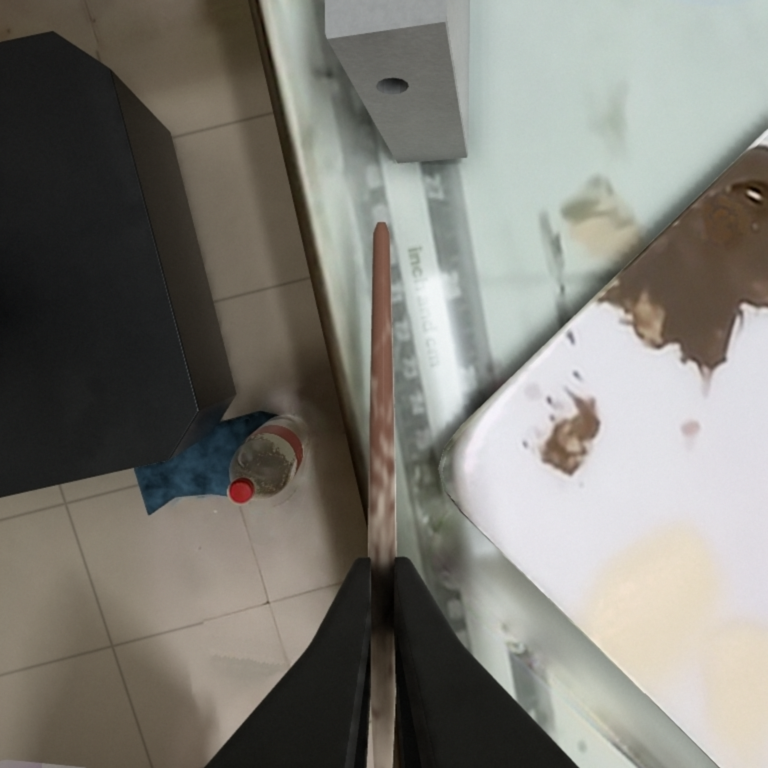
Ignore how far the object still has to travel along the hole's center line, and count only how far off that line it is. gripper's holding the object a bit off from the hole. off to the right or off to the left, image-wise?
to the left
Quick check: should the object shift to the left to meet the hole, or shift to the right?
It should shift to the right.
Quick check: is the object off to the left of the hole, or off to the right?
It's off to the left.
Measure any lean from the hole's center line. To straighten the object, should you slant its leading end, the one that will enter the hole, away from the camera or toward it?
away
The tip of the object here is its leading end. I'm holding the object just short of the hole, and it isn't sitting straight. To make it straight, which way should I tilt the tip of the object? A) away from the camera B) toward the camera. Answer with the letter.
A
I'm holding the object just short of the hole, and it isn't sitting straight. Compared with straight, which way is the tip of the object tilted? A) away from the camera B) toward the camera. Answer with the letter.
B
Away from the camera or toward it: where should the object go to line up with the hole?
Toward it
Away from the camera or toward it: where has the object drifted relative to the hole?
Away from it
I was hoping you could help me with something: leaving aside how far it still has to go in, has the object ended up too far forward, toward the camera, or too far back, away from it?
back
